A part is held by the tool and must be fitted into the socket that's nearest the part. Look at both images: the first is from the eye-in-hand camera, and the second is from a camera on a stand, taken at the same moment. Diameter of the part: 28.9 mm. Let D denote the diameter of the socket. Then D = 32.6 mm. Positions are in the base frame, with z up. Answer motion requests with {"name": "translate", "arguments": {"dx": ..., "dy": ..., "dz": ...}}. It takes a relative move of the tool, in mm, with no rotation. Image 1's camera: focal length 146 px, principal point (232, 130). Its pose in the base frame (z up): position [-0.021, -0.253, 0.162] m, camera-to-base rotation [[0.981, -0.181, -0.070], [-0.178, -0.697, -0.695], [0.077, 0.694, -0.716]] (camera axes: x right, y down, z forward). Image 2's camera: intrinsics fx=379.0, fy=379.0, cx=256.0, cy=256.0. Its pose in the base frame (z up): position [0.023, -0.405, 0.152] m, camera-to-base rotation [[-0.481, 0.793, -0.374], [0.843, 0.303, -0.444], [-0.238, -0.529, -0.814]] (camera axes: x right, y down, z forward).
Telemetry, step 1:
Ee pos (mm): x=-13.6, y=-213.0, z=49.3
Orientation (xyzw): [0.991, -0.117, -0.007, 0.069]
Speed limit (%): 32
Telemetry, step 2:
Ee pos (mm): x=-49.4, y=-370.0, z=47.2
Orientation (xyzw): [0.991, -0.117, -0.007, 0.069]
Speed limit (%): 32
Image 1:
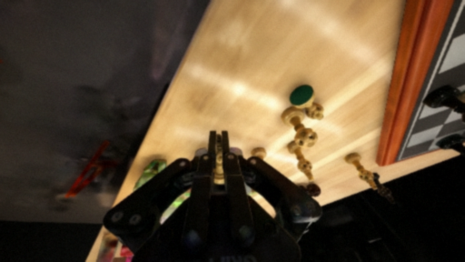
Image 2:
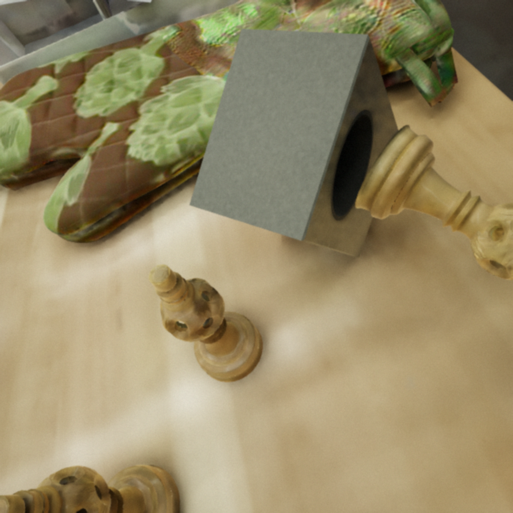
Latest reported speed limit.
32%

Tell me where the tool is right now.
x=-49.4, y=-370.0, z=47.2

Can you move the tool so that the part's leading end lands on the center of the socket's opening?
{"name": "translate", "arguments": {"dx": 1.9, "dy": -8.7, "dz": -0.1}}
